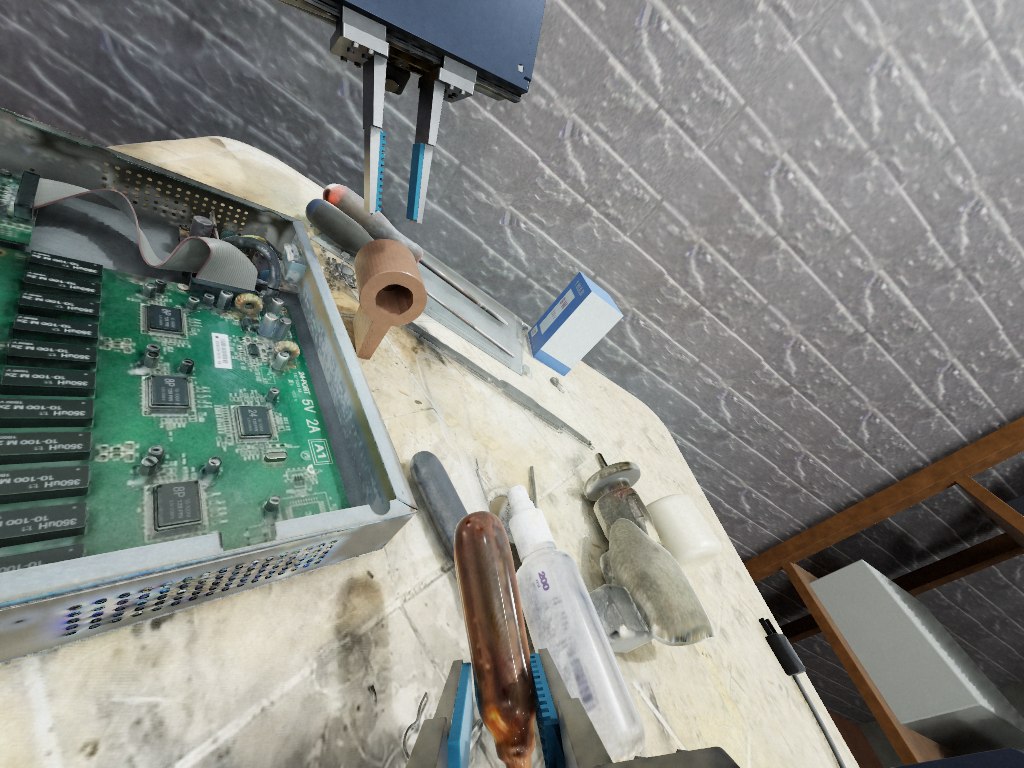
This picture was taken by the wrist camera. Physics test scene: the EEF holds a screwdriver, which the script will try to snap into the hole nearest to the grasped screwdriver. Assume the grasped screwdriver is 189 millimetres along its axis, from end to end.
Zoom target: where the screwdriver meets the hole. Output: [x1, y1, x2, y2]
[180, 138, 810, 768]
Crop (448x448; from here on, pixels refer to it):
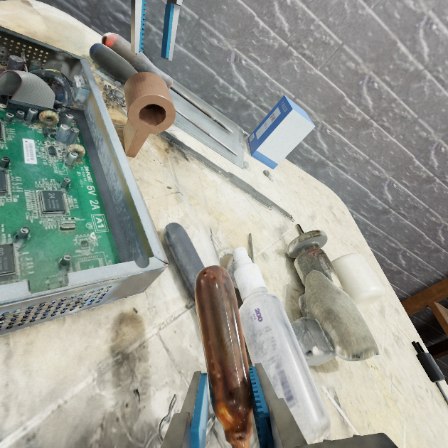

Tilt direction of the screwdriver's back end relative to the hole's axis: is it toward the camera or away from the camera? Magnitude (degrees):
3° away

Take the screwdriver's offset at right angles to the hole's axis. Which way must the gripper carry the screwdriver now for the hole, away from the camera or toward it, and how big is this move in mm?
Away from the camera, 2.9 mm.

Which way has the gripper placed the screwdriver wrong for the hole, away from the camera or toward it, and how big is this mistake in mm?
Toward the camera, 2.9 mm.

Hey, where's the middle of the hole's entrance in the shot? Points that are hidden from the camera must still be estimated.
[152, 115]

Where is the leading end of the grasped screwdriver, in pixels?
[210, 267]

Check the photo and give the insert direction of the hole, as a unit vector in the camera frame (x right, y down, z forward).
[-0.34, -0.71, 0.62]

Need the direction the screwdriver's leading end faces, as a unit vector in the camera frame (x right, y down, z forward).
[-0.23, -0.77, 0.60]

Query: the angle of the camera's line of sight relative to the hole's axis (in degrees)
35

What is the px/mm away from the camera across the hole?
0.8

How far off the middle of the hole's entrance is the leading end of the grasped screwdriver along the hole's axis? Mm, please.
183.5 mm

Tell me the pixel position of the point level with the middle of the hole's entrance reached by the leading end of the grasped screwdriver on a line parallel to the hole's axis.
[163, 111]
